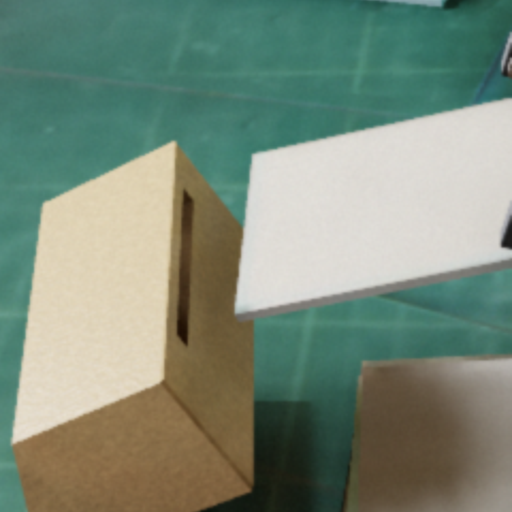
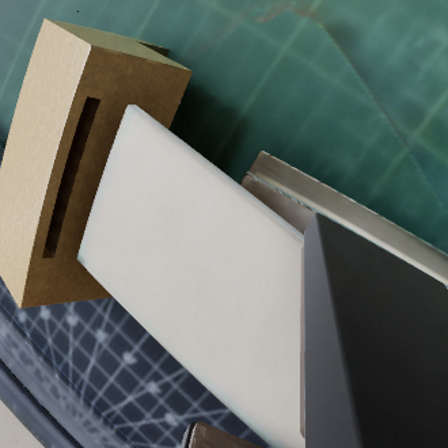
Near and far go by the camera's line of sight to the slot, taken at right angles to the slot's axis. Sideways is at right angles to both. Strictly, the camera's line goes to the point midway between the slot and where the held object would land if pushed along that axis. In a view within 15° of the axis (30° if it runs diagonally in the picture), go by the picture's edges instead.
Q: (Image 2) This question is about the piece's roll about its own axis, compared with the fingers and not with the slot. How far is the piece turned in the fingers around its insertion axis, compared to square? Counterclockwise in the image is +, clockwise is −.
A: 7°
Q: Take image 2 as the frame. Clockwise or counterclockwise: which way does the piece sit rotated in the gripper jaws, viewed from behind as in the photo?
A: Counterclockwise
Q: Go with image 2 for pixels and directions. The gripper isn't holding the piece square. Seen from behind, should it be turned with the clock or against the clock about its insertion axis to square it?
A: It should be turned with the clock.
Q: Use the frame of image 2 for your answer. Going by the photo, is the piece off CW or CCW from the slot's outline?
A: It's off 5° CCW.
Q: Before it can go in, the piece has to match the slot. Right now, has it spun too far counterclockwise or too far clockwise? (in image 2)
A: counterclockwise
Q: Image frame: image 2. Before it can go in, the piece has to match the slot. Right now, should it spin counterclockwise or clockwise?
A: clockwise
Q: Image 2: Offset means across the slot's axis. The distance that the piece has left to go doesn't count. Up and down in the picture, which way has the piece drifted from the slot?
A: Up
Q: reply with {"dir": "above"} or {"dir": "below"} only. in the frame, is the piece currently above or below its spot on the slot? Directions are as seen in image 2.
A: {"dir": "above"}
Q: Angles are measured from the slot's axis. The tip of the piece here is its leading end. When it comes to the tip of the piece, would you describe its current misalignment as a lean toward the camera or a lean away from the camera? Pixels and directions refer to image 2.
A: Toward
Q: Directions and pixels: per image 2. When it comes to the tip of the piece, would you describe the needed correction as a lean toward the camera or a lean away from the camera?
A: Away
